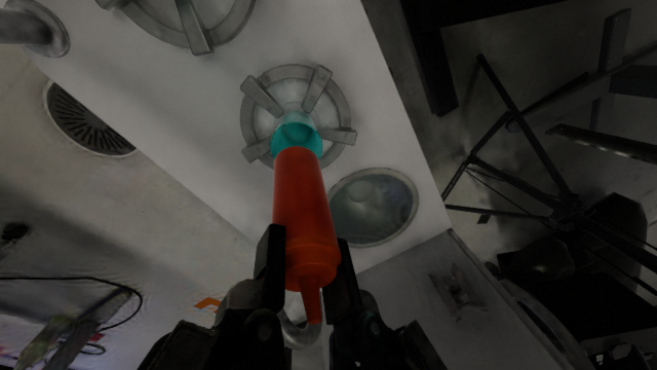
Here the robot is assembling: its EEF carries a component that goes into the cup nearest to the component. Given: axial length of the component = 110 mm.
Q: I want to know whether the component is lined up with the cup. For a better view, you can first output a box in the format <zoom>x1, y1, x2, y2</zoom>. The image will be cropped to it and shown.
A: <zoom>90, 30, 430, 370</zoom>
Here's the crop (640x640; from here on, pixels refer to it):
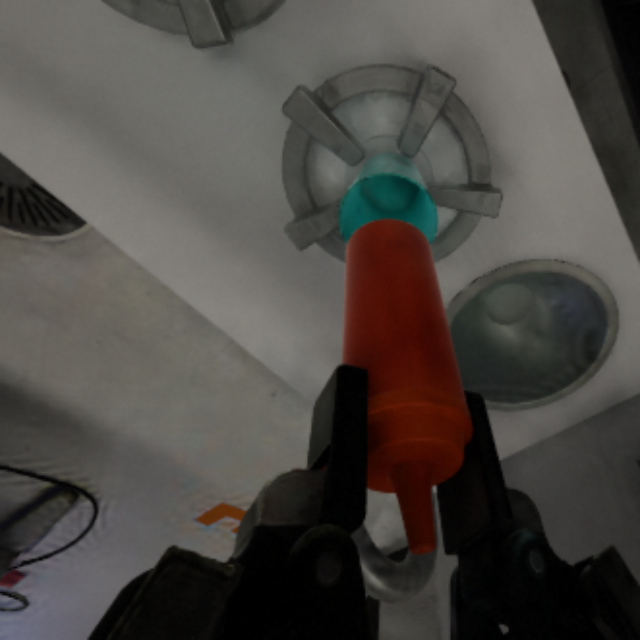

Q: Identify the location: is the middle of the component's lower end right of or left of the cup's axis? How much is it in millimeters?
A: 0.6 mm right

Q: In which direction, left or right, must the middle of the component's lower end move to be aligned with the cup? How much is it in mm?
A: 0.6 mm left

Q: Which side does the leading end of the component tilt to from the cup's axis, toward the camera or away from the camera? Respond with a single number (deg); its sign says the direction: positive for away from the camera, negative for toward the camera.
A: -11.5

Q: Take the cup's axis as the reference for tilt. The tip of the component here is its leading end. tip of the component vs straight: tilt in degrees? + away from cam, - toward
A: -11.5°

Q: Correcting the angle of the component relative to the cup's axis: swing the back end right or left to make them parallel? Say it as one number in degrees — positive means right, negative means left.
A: -1.6

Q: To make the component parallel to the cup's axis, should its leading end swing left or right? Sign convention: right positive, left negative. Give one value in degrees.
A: 1.6
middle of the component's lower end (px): (389, 252)
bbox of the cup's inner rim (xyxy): [340, 175, 435, 263]
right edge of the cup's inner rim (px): (435, 225)
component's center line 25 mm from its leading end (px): (389, 293)
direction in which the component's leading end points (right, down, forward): [-0.11, -0.68, 0.73]

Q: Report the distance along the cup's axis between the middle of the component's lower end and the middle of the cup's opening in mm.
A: Can't tell exactly from this far: roughly 20 to 42 mm. A closer look would settle it.
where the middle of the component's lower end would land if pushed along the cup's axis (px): (390, 222)
